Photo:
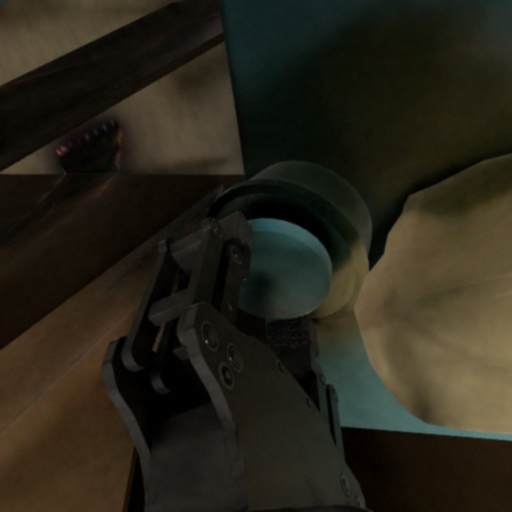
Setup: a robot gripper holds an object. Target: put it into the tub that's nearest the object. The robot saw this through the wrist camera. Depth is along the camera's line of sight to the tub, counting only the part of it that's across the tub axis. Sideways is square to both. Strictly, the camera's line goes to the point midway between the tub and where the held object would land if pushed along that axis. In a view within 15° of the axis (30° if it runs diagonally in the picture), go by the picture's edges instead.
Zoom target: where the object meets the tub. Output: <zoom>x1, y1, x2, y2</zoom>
<zoom>130, 70, 430, 370</zoom>
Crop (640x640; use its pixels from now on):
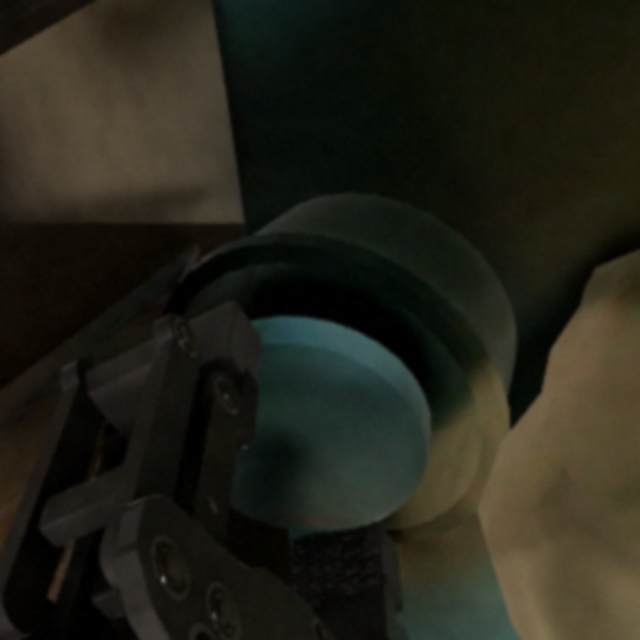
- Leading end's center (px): [307, 409]
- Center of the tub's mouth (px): [320, 406]
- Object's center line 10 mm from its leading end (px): [296, 448]
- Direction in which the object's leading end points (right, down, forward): [0.20, -0.65, 0.73]
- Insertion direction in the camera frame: [0.43, -0.60, 0.68]
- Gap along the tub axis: 13.0 mm
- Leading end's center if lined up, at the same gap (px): [292, 449]
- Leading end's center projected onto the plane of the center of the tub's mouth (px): [335, 366]
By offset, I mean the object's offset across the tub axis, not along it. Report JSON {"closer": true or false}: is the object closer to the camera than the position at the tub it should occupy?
{"closer": true}
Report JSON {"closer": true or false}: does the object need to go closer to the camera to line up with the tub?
{"closer": false}
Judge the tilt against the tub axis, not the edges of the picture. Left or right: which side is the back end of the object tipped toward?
Right
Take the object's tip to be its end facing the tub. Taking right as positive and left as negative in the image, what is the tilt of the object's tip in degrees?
-13°
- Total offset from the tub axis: 11.2 mm
